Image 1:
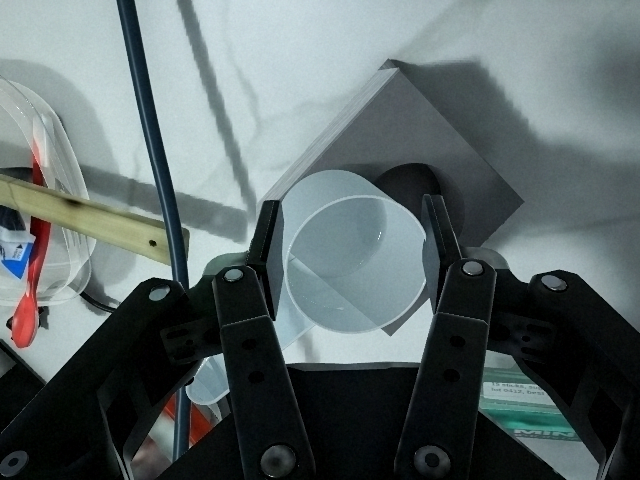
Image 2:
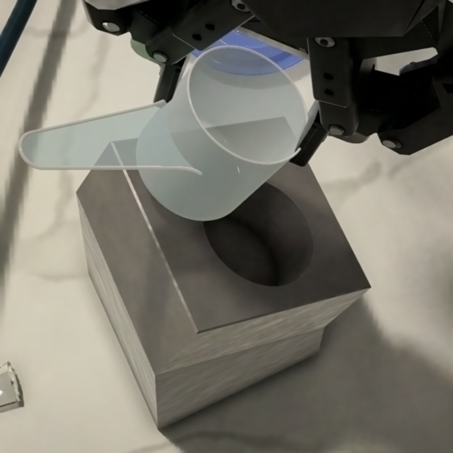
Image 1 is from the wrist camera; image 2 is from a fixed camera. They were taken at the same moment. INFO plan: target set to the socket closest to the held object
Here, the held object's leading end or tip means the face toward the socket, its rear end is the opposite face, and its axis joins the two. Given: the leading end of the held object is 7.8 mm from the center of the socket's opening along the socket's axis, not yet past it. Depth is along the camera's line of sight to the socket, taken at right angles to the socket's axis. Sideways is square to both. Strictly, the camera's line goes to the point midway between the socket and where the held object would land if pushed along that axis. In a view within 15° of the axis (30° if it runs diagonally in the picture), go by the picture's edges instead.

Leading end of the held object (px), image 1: (331, 223)
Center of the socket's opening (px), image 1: (411, 218)
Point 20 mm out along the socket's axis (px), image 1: (426, 231)
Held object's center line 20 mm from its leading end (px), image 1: (341, 239)
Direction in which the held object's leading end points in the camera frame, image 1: [-0.17, -0.32, 0.93]
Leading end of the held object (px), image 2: (188, 169)
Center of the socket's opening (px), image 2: (259, 230)
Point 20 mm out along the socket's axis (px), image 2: (283, 204)
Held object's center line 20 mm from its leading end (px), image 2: (213, 143)
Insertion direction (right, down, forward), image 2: [-0.44, 0.49, 0.75]
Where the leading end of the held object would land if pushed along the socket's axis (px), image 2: (180, 180)
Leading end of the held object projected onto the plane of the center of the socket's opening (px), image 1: (328, 219)

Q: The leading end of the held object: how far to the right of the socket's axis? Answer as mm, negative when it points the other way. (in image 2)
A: -35.2

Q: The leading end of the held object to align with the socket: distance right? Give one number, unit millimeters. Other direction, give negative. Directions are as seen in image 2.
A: 35.2

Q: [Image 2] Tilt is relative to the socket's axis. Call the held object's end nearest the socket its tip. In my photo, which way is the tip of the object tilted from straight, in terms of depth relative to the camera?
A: Away from the camera

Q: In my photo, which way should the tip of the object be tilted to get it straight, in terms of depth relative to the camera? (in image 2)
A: Toward the camera

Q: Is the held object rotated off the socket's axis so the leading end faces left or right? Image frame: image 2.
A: Left

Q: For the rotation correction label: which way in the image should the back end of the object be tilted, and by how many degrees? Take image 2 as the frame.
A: Left, 3°

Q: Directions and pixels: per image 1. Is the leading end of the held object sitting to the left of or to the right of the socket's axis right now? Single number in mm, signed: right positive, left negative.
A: -35.9

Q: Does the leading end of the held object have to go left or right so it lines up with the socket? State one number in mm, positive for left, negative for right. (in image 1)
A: -35.9

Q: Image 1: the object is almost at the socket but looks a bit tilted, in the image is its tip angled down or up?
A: its tip is angled up.
